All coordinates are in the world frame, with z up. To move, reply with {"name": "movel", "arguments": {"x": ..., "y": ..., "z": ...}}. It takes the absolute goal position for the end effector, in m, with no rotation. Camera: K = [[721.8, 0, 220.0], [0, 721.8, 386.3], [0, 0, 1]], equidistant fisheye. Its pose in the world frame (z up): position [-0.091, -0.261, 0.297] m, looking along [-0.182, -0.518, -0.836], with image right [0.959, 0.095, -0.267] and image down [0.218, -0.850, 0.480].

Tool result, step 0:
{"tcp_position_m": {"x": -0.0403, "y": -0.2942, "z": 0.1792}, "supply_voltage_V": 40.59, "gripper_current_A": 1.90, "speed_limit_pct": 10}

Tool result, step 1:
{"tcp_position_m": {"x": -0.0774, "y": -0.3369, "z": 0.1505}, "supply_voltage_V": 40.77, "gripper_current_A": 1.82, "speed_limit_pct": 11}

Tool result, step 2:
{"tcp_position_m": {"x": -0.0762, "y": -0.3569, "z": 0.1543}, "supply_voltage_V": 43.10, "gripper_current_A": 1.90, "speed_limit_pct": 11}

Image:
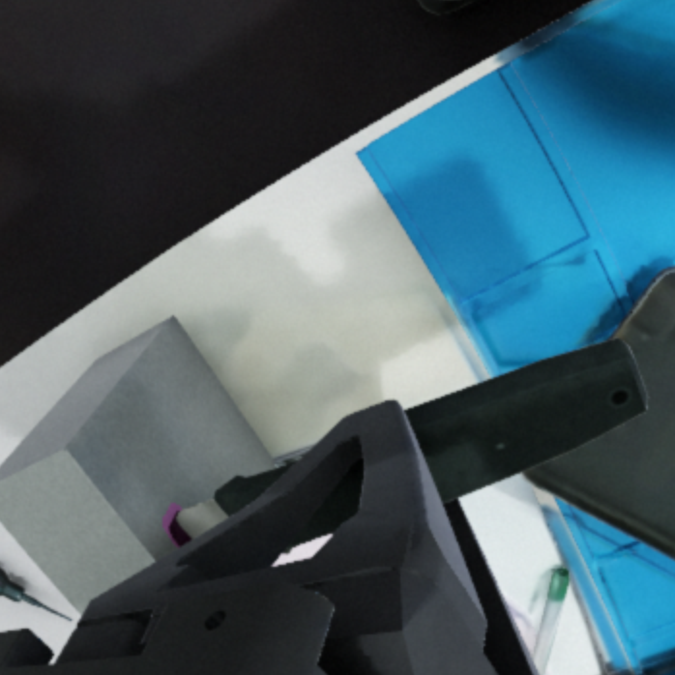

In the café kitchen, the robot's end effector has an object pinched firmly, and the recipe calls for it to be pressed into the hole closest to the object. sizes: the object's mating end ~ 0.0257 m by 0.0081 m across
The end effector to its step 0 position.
{"name": "movel", "arguments": {"x": -0.0403, "y": -0.2942, "z": 0.1792}}
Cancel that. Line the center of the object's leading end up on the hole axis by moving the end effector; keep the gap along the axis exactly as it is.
{"name": "movel", "arguments": {"x": -0.0721, "y": -0.3618, "z": 0.1530}}
